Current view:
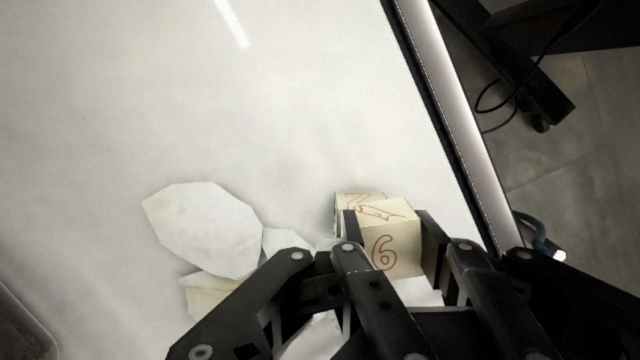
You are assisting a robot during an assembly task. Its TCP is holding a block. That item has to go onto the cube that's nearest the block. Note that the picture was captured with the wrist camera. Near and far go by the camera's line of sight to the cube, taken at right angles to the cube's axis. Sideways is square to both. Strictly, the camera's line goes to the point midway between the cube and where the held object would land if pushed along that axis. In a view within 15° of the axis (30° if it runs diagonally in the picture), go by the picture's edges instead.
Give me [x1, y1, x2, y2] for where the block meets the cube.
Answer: [300, 140, 460, 300]
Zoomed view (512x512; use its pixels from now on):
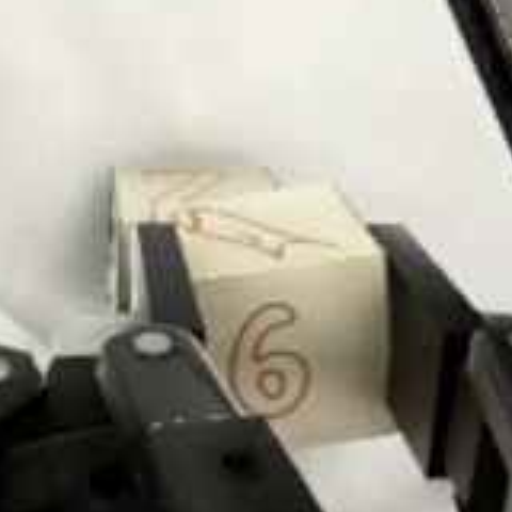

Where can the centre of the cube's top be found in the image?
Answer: x=205, y=299

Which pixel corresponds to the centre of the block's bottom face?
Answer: x=249, y=275

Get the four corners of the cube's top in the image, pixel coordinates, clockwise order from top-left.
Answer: x=117, y=219, x=299, y=218, x=288, y=376, x=114, y=376

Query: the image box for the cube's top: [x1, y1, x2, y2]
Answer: [114, 218, 299, 376]

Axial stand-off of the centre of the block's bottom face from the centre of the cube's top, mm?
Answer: 2 mm

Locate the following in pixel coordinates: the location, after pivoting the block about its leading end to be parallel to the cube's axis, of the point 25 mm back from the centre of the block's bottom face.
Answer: x=279, y=346

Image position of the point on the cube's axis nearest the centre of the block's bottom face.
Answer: x=206, y=303

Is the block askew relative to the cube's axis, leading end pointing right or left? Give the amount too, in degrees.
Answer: 0 degrees

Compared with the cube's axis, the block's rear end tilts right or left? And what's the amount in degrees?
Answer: 0 degrees

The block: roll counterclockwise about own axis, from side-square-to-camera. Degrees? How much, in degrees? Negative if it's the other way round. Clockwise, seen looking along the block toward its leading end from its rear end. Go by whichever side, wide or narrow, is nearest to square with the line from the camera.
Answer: -15

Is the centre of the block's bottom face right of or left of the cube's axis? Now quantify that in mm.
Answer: right, 9 mm

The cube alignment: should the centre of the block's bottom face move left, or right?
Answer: left

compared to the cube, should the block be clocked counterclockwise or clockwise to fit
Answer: clockwise

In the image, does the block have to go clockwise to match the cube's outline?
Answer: Yes.
